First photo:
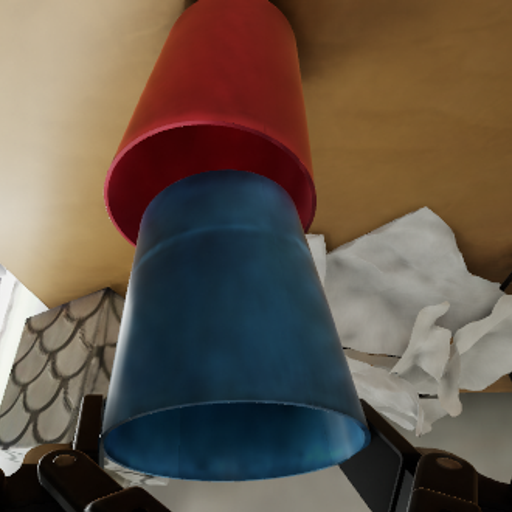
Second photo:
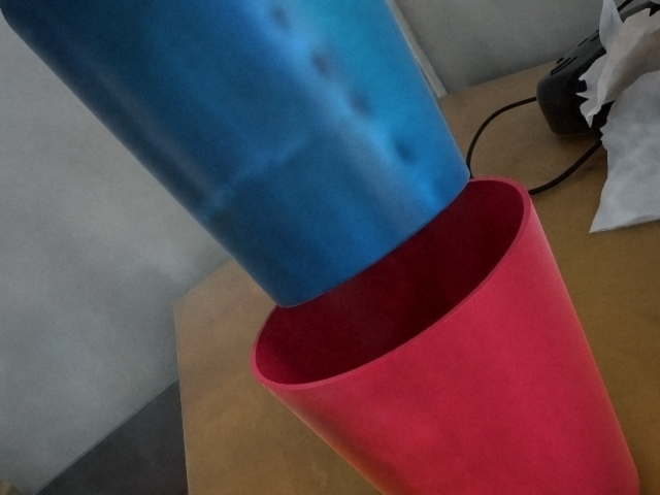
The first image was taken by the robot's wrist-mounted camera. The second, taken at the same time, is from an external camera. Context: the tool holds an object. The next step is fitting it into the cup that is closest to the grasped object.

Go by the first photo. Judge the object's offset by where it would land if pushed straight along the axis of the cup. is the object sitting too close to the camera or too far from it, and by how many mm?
too far from the camera, 2.4 mm

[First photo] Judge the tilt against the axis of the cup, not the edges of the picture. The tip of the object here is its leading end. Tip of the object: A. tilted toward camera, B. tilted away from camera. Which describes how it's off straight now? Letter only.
B

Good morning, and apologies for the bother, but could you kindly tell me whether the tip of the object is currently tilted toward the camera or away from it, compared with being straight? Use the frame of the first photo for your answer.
Away

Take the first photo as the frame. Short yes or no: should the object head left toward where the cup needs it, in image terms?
Yes

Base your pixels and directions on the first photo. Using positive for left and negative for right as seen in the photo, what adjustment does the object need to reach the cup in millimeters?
+4.9 mm

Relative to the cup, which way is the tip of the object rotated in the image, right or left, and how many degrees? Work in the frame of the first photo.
Left, 8 degrees
